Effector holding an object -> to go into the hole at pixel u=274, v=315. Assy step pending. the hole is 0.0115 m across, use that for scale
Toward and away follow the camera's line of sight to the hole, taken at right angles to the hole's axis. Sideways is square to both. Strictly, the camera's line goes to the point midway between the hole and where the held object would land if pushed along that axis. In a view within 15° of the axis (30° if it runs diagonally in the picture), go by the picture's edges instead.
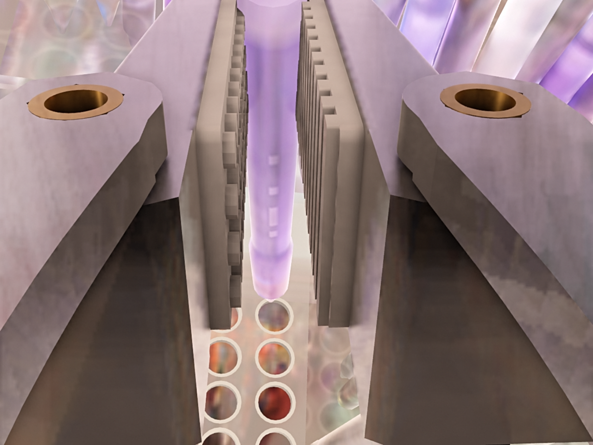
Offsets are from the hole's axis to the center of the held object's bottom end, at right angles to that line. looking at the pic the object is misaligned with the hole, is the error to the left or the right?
to the left

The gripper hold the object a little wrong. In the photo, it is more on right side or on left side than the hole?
Left side

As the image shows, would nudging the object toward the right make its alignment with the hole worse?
No

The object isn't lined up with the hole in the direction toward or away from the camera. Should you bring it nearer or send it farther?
Farther

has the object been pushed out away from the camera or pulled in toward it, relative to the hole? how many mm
pulled in toward the camera, 4.9 mm

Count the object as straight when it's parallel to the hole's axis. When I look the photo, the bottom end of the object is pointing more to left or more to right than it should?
right
